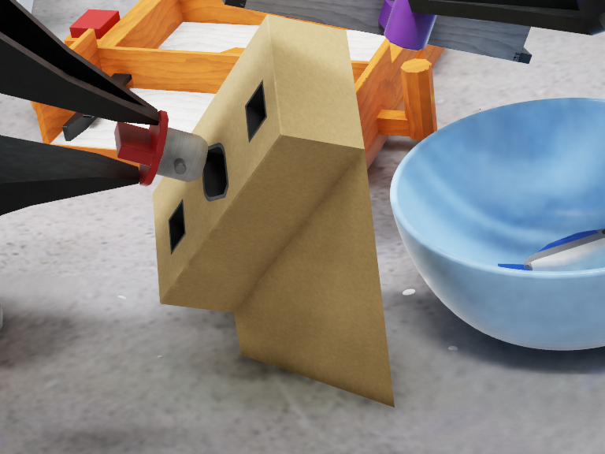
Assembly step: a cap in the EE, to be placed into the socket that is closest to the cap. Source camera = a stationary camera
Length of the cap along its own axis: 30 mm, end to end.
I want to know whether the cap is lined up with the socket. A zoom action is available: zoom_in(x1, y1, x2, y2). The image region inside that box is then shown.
zoom_in(70, 90, 250, 270)
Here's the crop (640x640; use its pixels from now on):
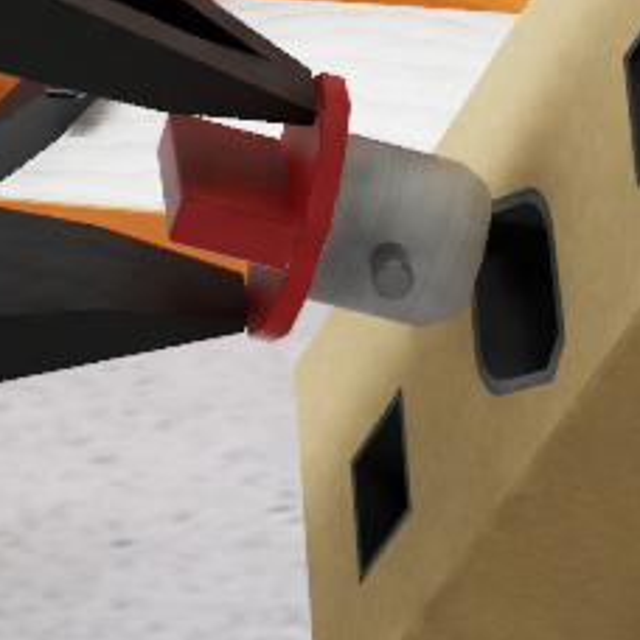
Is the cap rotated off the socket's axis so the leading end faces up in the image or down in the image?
down
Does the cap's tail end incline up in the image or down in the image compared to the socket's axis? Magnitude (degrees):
5° up
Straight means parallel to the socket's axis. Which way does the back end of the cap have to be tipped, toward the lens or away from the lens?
Toward the lens
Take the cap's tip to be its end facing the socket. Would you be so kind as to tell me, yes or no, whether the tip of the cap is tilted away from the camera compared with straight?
No
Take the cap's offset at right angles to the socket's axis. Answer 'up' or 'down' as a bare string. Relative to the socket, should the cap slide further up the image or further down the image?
down
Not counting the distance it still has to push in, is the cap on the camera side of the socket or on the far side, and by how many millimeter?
On the camera side, 3.5 mm.
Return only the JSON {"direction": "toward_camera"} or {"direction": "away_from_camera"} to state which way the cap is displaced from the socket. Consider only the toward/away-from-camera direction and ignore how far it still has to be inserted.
{"direction": "toward_camera"}
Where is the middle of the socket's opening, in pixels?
(513, 291)
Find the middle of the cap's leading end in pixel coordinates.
(469, 252)
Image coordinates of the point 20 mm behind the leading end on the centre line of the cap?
(272, 201)
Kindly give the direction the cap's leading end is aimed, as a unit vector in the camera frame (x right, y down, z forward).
[0.93, 0.23, 0.27]
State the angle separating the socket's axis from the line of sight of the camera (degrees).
70
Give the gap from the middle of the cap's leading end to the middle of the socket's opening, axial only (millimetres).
6.5
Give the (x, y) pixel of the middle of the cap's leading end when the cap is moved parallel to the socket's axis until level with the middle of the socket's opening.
(531, 262)
